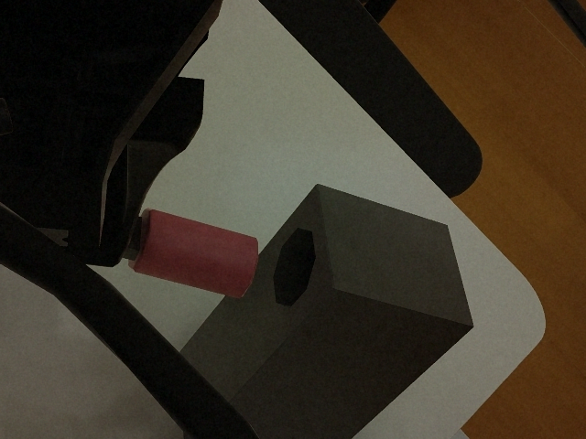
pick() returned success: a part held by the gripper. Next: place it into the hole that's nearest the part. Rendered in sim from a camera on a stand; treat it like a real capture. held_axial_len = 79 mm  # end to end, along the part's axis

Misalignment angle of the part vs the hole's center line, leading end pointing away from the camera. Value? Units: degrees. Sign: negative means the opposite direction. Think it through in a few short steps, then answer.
If it were straight, the part would be seen about 66° from end-on
It's seen about 72° from end-on
Its tail end leans 72 - 66 = 6° further from the camera, so its leading end points nearer to the camera
Answer: -6
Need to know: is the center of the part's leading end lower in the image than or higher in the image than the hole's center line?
lower
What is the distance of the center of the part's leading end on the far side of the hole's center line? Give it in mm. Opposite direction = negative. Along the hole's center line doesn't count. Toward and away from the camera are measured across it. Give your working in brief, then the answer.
Leading end at (247, 267), hole at (293, 267)
Gap along the axis ≈ 12.0 mm
Pushed straight in, it lands at (281, 276)
Its miss has a component of 9.4 px further from the camera
Scale that way ≈ 1.45 px/mm
Offset = 9.4 / 1.45 = 6.5 mm
Answer: 6.5
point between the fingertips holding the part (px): (82, 225)
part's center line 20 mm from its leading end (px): (185, 251)
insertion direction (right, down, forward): [0.86, 0.26, 0.44]
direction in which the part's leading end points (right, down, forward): [0.91, 0.26, 0.33]
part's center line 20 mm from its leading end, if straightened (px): (187, 251)
